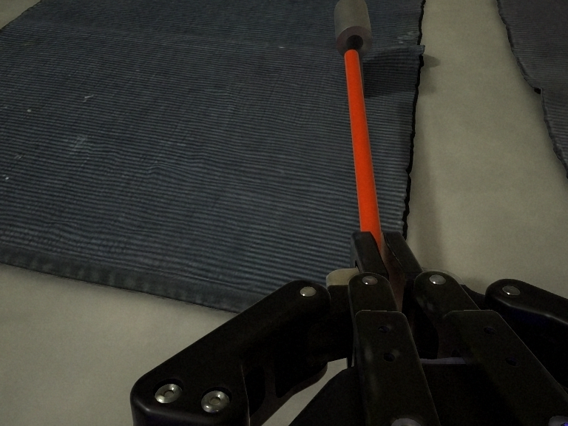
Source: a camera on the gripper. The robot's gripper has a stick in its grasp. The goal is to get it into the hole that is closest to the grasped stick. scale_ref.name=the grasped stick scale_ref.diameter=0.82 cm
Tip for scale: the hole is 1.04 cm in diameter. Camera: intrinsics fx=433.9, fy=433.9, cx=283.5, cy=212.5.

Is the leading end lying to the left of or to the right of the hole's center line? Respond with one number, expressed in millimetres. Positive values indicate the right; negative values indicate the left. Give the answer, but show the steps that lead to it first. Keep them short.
Leading end at (351, 55), hole at (354, 43)
Gap along the axis ≈ 11.6 mm
Pushed straight in, it lands at (350, 44)
Its miss has a component of 4.5 px to the left
Scale that way ≈ 1.73 px/mm
Offset = 4.5 / 1.73 = 2.6 mm
So: -2.6
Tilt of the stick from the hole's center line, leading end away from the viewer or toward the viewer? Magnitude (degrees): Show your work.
Leading end at (351, 55)
50 mm back along its center line: (357, 114)
If it were straight, that would be at (357, 108)
The difference has a component of 6.0 px away from the viewer
At about 1.61 px/mm, that's 6.0 / 1.61 = 3.7 mm
Its tail end leans asin(3.7 / 50) = 4° that way, so its leading end points toward the viewer
So: 4° toward
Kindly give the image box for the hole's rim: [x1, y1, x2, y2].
[345, 34, 363, 51]
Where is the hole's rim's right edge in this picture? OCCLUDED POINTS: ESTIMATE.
(363, 41)
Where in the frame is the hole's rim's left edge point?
(345, 45)
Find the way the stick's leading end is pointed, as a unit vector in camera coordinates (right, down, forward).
[0.02, -0.81, 0.59]
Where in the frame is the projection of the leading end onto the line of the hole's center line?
(355, 53)
